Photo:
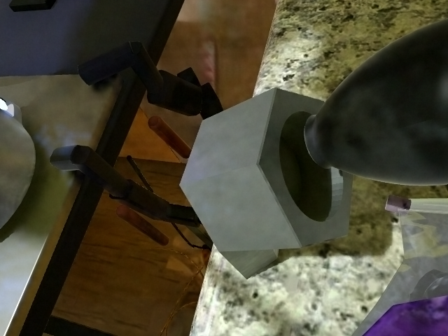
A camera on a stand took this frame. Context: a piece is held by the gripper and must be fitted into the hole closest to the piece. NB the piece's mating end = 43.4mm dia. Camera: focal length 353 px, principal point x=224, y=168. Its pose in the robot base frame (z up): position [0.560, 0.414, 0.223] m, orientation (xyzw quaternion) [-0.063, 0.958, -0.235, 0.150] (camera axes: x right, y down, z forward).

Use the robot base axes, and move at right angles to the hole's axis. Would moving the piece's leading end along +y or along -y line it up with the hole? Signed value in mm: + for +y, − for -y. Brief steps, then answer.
Move toward the bottom of the picture ≈ 9.2 mm, along [-0.30, 0.82, -0.50]
Move to the far side ≈ -6.6 mm, along [-0.42, -0.58, -0.70]
y: 9.2 × 0.82 + -6.6 × -0.58 = 11.4 mm
So: 11.4

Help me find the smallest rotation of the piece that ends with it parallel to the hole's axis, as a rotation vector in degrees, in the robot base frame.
[0, -1, -1]

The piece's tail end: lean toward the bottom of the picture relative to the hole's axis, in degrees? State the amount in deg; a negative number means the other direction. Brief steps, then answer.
Leading end at x=318, y=142
30 mm back along its center line: x=387, y=121
If it were straight, that would be at x=387, y=122
The difference has a component of 1.2 px toward the top of the picture
At about 2.64 px/mm, that's 1.2 / 2.64 = 0.5 mm
Its tail end leans asin(0.5 / 30) = 1° that way, so its leading end points toward the bottom of the picture
So: -1

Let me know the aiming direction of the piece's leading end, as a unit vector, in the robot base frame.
[0.85, 0.01, -0.52]

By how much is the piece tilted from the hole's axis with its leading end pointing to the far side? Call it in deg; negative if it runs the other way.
0

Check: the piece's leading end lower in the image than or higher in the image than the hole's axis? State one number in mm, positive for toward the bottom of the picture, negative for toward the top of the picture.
-9.2

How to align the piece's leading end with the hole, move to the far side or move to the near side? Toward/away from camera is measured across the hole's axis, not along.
near side

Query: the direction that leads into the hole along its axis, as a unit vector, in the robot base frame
[0.86, 0.00, -0.51]

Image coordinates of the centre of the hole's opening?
x=314, y=165

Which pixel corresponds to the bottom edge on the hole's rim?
x=328, y=219

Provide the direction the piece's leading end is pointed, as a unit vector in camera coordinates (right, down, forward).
[-0.68, 0.21, 0.71]

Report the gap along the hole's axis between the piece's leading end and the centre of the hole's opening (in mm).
1.2 mm

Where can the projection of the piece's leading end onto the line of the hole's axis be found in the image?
x=316, y=164
